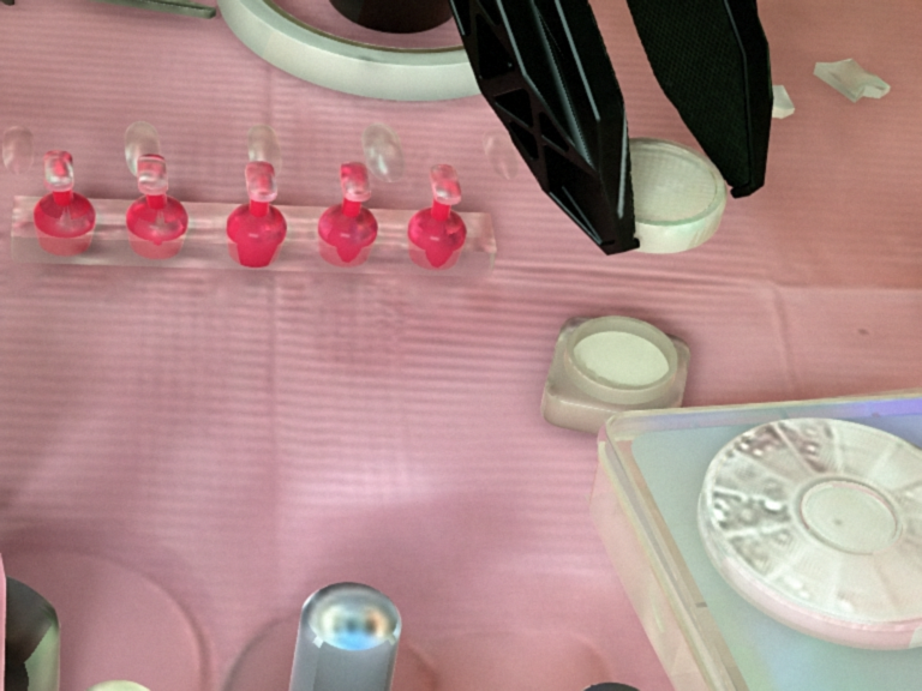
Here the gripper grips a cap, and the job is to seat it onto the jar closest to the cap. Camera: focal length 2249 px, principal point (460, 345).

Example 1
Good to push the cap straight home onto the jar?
No. Shift the cap 1.4 mm right and 7.0 mm away from the camera. Then guide it straight on.
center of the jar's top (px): (623, 352)
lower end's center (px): (649, 205)
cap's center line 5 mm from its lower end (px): (653, 186)
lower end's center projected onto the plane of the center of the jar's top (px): (612, 370)
